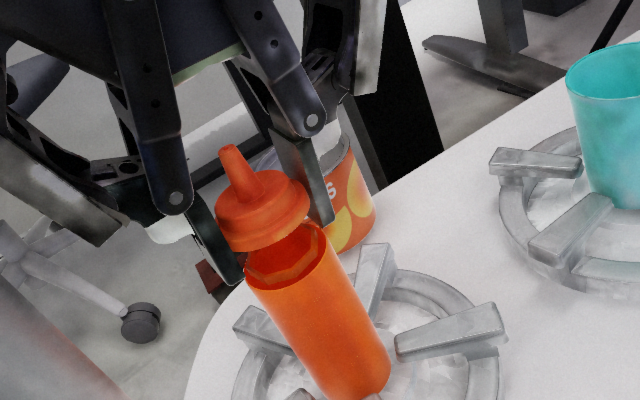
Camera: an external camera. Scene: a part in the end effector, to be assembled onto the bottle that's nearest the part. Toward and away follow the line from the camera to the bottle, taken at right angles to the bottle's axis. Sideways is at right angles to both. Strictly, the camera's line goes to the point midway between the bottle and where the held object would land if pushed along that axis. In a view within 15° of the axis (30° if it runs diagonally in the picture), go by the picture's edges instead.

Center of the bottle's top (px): (280, 248)
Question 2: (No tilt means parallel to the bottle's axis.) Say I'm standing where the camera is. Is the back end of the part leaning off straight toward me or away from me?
Away
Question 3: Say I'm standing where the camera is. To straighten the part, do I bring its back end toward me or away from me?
Toward
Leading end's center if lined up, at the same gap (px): (261, 215)
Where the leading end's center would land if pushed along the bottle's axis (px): (283, 252)
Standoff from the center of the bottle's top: 17.1 mm
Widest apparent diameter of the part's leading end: 100 px
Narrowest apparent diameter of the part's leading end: 49 px
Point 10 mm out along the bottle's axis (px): (269, 229)
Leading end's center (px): (264, 219)
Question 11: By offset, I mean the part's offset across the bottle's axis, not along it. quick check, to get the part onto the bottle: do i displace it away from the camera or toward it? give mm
away from the camera, 3.3 mm
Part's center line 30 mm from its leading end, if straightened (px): (225, 151)
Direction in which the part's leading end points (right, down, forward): [0.34, 0.80, 0.50]
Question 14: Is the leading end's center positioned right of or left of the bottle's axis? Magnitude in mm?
Right, 0.2 mm
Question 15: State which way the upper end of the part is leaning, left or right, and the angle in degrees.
Right, 3 degrees
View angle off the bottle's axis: 53 degrees
